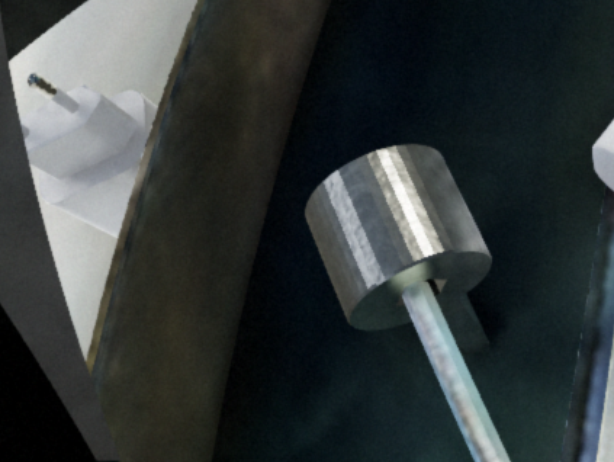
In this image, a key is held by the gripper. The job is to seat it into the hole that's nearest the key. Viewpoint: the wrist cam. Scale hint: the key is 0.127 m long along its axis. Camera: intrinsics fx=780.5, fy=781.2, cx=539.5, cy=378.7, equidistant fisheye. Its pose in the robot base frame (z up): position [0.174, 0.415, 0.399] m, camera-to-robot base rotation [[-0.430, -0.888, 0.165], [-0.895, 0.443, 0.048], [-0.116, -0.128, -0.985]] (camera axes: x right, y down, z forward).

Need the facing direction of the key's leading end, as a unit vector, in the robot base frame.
[0.99, 0.01, -0.13]

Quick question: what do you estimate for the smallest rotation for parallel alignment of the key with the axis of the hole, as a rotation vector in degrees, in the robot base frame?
[0, -8, -1]

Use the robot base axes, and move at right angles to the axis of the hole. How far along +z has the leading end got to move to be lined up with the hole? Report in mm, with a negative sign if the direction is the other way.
-7.4

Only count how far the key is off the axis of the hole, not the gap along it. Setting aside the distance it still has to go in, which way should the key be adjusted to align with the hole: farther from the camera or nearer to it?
Farther

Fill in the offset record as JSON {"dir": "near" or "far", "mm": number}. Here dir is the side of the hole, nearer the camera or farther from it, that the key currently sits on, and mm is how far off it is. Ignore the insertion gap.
{"dir": "near", "mm": 7.4}

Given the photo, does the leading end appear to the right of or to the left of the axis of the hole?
left

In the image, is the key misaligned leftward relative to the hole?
Yes

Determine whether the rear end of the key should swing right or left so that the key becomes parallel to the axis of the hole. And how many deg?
0°

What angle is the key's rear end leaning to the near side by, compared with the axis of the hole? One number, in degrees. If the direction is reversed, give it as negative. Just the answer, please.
8
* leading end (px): x=414, y=288
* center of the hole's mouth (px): x=421, y=292
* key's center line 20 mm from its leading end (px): x=455, y=380
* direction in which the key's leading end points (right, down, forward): [-0.42, -0.86, 0.30]
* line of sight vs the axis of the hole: 71°
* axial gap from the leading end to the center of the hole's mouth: 1.3 mm
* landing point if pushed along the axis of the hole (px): x=412, y=283
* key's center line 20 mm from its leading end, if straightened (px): x=458, y=384
